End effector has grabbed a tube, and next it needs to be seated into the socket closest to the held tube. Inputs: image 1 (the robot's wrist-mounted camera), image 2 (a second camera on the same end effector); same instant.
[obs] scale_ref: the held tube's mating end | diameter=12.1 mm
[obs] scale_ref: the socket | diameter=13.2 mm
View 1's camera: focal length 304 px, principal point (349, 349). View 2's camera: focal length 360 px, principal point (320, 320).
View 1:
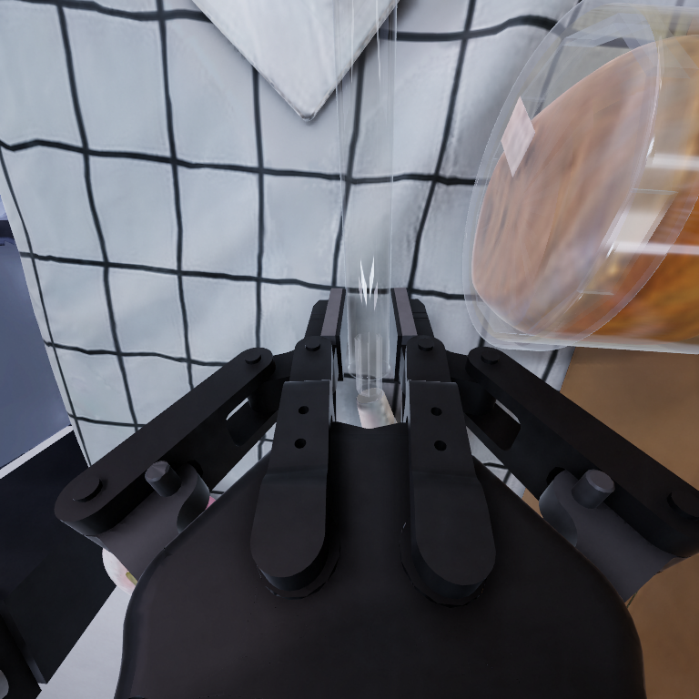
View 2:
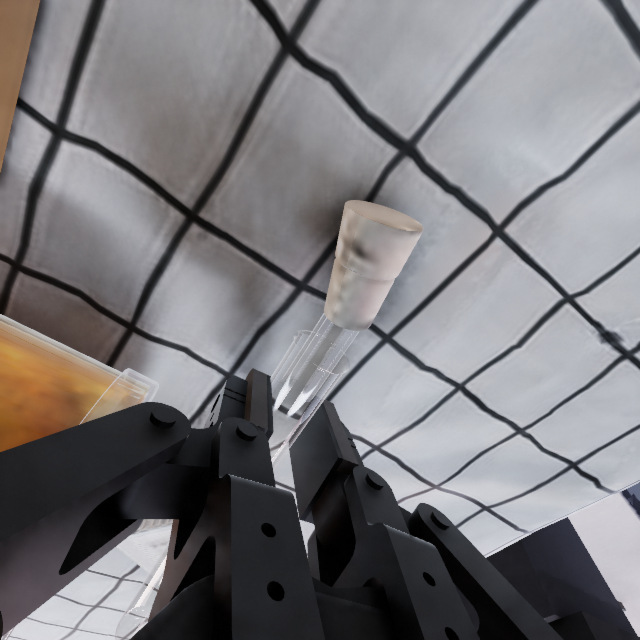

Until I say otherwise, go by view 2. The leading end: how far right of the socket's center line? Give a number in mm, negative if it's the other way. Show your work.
Leading end at (343, 320), socket at (347, 317)
Gap along the axis ≈ 2.3 mm
Pushed straight in, it lands at (345, 313)
Its miss has a component of 2.8 px left
Scale that way ≈ 3.3 px/mm
Offset = 2.8 / 3.3 = 0.8 mm
Answer: -0.8

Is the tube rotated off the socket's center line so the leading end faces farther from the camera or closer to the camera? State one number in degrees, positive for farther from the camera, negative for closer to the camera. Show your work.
Leading end at (343, 320)
50 mm back along its center line: (269, 429)
If it were straight, that would be at (303, 429)
The difference has a component of 16.4 px closer to the camera
At about 2.1 px/mm, that's 16.4 / 2.1 = 7.8 mm
Its tail end leans asin(7.8 / 50) = 9° that way, so its leading end points farther from the camera
Answer: 9

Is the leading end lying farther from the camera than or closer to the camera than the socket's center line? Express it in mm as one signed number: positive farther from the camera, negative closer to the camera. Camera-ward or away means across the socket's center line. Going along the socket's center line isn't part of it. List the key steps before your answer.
View 2: leading end at (343, 320), socket at (347, 317)
View 1: leading end at (369, 389), socket at (369, 395)
Let g be the gap along the axis, d the offset away from view 2's camera, and s the offset to the right in view 2
s ≈ -0.8 mm
In view 2 it looks 1.3 mm out along the axis: 0.88 g - 0.47 d = 1.3
In view 1 it looks 2.8 mm out along the axis: 0.87 g + 0.49 d - 0.04 s = 2.8
Solving: g = 2.3 mm, d = 1.6 mm
Answer: 1.6

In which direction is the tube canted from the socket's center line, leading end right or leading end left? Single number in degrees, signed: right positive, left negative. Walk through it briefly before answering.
Leading end at (343, 320)
50 mm back along its center line: (269, 429)
If it were straight, that would be at (303, 429)
The difference has a component of 30.7 px left
At about 2.71 px/mm, that's 30.7 / 2.71 = 11.3 mm
Its tail end leans asin(11.3 / 50) = 13° that way, so its leading end points right
Answer: 13

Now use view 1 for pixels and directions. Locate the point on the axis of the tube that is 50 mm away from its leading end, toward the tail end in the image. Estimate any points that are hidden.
(367, 294)

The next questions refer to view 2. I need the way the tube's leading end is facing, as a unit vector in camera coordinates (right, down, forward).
[0.50, -0.79, -0.36]

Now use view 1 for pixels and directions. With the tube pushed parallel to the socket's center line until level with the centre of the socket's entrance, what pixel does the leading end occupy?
(370, 393)

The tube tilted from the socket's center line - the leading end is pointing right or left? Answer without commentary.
left

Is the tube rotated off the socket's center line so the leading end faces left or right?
left
